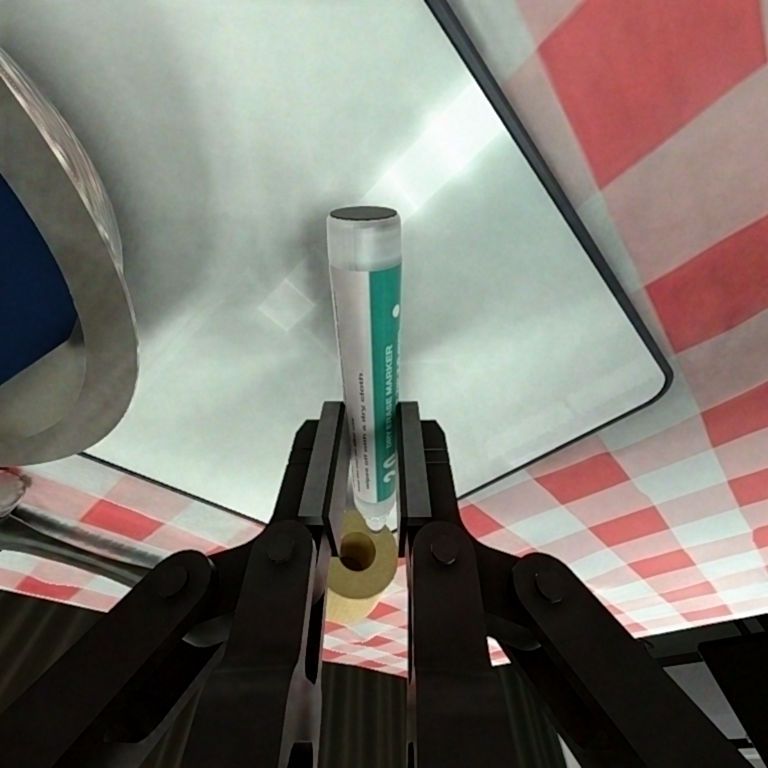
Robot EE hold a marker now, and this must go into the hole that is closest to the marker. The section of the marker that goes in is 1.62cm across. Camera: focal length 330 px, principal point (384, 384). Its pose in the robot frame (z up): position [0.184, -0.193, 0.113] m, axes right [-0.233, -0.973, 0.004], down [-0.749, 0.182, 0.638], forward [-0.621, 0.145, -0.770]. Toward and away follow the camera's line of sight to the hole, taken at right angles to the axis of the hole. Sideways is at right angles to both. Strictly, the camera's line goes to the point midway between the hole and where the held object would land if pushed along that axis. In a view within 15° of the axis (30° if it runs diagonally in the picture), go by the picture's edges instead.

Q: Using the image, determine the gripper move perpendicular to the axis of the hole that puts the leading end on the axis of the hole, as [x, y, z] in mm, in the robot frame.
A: [2.2, 4.4, -1.0]
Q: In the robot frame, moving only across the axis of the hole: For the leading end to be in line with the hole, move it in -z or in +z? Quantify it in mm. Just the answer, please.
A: 1.0 mm -z
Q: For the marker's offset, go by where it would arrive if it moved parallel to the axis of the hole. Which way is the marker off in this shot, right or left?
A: It's off to the right.
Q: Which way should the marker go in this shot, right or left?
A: It should go left.
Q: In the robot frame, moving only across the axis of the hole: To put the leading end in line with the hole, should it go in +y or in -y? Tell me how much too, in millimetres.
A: 4.4 mm +y
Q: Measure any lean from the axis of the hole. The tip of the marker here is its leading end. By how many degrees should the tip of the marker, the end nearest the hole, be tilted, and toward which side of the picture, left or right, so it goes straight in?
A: 14° to the left
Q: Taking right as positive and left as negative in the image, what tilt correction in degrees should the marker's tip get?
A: -14°
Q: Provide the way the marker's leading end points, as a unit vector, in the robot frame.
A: [-0.97, 0.23, 0.04]
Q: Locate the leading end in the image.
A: (376, 533)
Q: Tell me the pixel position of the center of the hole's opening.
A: (357, 550)
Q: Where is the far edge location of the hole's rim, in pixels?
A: (364, 533)
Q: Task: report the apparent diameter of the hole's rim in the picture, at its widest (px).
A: 40
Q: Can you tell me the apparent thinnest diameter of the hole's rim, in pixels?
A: 38
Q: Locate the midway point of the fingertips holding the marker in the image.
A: (371, 438)
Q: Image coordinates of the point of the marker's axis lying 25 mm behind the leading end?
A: (375, 500)
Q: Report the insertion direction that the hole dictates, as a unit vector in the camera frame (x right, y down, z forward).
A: [-0.23, 0.75, 0.62]
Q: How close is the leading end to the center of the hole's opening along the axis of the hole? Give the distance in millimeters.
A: 20.5 mm
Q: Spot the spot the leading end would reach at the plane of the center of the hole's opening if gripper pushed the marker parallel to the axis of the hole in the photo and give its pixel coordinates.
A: (367, 553)
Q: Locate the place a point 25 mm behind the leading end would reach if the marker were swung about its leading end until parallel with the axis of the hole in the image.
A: (390, 503)
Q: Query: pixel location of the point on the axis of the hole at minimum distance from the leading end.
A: (365, 530)
